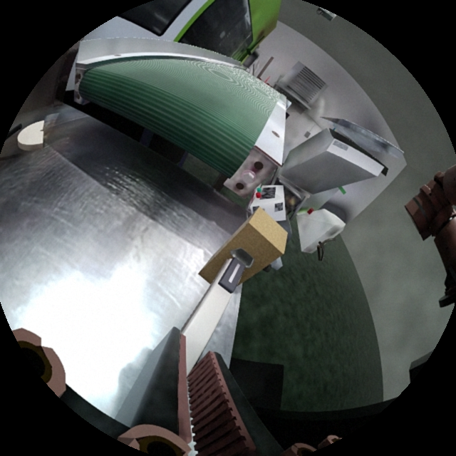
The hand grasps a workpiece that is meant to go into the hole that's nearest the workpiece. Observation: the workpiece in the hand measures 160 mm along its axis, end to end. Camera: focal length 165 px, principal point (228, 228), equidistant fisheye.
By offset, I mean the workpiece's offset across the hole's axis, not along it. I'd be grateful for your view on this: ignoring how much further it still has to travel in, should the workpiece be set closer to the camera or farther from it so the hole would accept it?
closer
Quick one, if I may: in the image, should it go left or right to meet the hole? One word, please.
right
